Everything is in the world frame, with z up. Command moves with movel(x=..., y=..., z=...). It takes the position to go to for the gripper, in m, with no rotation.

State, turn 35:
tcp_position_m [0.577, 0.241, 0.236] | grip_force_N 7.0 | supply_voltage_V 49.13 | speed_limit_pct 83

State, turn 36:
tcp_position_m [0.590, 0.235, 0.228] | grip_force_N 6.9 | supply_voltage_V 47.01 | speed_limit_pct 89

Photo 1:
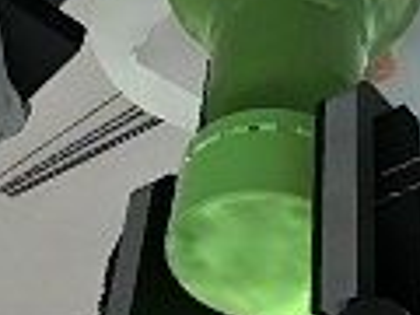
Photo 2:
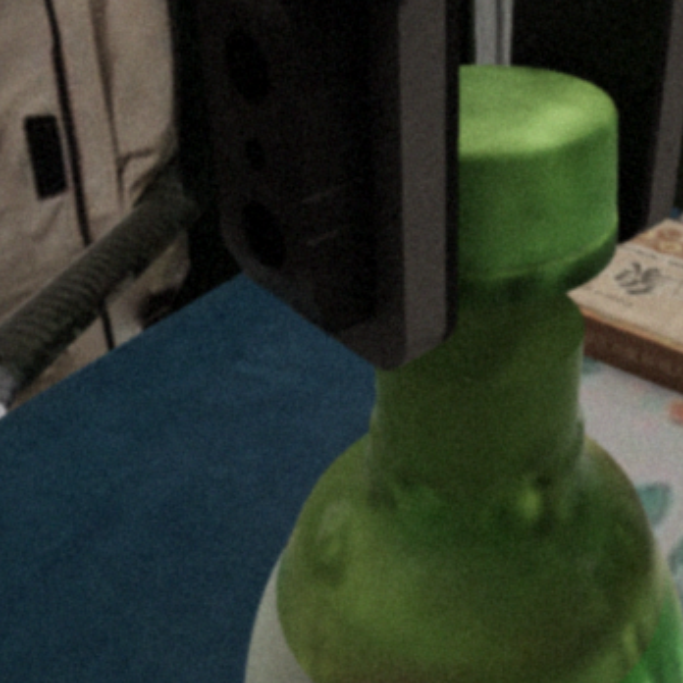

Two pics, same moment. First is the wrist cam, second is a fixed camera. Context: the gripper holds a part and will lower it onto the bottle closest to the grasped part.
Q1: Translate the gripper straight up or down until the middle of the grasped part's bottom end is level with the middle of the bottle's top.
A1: movel(x=0.590, y=0.235, z=0.216)
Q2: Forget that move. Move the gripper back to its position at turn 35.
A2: movel(x=0.577, y=0.241, z=0.236)
